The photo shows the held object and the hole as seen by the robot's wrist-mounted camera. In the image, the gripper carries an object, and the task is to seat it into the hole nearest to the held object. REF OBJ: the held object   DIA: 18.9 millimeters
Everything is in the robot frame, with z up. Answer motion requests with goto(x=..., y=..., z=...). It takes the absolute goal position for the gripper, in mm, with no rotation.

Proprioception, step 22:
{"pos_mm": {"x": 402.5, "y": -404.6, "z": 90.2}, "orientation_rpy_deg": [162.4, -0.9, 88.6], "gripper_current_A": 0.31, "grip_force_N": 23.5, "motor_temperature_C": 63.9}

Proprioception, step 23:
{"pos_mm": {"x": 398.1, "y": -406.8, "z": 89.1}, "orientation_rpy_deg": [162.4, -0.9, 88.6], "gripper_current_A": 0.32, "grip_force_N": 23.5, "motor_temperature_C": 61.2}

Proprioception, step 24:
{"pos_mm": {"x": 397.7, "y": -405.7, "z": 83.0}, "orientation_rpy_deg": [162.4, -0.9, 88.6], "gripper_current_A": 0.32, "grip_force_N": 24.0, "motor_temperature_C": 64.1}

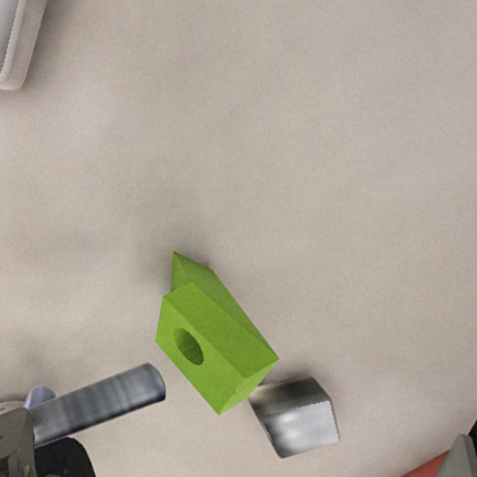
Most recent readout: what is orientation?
[162.4, -0.9, 88.6]

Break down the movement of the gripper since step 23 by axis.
{"x": -0.4, "y": 1.1, "z": -6.1}
